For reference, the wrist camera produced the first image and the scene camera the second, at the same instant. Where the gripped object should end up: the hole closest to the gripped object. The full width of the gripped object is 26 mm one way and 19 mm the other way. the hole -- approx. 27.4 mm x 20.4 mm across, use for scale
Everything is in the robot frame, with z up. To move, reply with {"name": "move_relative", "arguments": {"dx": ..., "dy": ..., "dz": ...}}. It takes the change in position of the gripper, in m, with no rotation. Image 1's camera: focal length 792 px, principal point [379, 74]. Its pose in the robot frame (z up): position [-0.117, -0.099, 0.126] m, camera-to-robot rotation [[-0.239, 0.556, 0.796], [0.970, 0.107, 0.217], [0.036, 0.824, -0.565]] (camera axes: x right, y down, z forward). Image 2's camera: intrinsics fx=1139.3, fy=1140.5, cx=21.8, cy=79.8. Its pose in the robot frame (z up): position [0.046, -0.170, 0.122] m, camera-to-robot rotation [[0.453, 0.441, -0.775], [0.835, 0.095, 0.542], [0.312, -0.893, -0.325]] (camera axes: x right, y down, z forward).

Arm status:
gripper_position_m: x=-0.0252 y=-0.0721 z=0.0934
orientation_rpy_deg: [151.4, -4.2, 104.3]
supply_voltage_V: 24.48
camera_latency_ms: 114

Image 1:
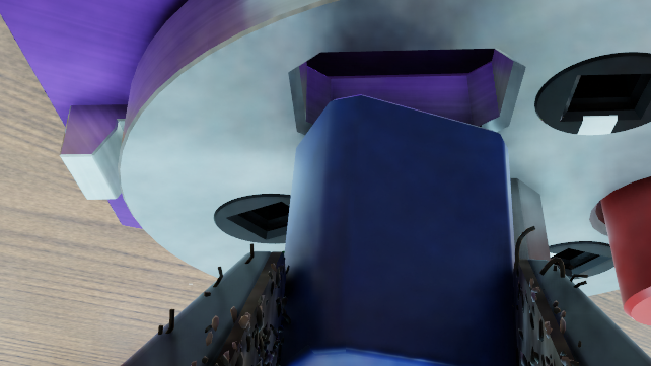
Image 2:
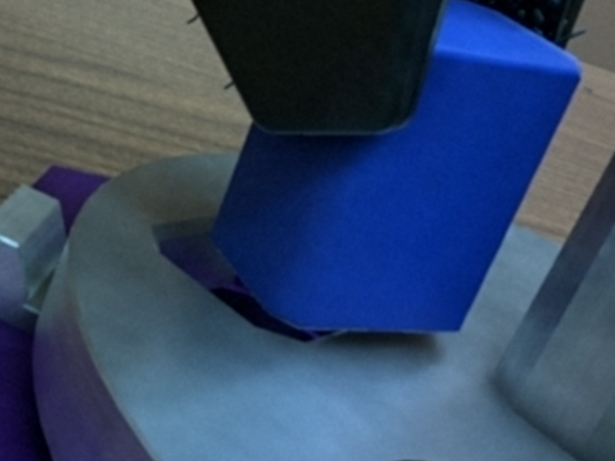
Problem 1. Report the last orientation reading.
[151.4, -4.2, 104.3]

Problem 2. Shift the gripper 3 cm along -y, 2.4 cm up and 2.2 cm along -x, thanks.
{"name": "move_relative", "arguments": {"dx": -0.0220, "dy": -0.0300, "dz": 0.0240}}

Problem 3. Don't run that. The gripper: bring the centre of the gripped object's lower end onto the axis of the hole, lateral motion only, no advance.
{"name": "move_relative", "arguments": {"dx": -0.0066, "dy": -0.0011, "dz": 0.0000}}
